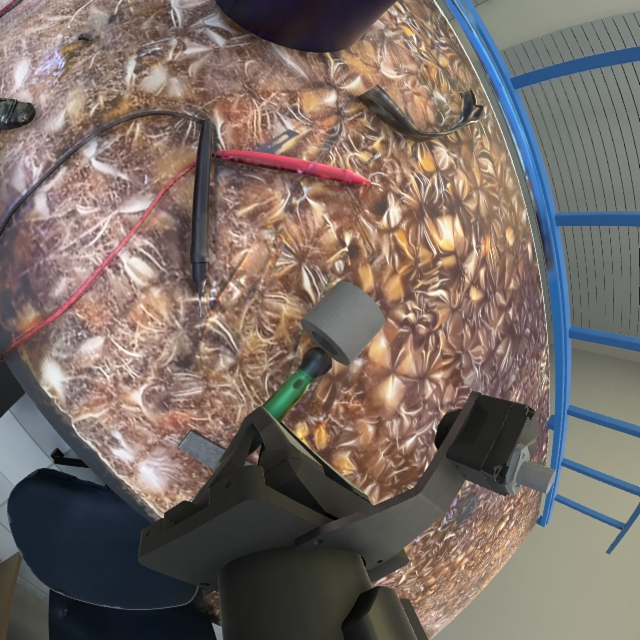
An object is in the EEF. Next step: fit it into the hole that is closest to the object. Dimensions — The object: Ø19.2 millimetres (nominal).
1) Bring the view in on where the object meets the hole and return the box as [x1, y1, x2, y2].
[230, 310, 380, 460]
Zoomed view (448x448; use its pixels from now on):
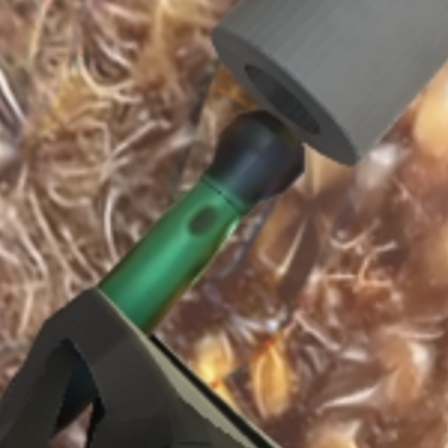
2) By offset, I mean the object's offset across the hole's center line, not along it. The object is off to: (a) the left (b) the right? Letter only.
b
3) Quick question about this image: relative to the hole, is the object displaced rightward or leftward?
It's displaced rightward.
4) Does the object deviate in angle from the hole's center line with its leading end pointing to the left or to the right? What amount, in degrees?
Left, 2 degrees
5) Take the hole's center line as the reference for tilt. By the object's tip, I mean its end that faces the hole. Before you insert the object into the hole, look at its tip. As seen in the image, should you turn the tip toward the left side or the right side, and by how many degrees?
The right side, 2 degrees
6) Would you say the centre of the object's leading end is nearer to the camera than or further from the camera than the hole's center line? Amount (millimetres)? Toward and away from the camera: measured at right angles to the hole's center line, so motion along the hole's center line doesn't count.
Hard to tell from this view: somewhere between 11.0 mm nearer and 3.0 mm further. A closer look or another angle would help.
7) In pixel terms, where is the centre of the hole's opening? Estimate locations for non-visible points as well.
(282, 99)
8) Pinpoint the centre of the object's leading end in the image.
(281, 129)
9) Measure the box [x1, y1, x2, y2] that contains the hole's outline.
[244, 63, 320, 134]
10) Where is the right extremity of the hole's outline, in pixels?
(319, 134)
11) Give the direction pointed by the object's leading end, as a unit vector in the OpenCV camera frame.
[0.64, -0.71, 0.28]
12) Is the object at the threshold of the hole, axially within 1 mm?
No
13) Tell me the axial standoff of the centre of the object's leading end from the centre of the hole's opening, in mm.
5.6 mm
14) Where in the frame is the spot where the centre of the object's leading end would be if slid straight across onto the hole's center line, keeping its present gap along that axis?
(265, 118)
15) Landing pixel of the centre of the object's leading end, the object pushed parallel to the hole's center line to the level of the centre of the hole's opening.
(298, 110)
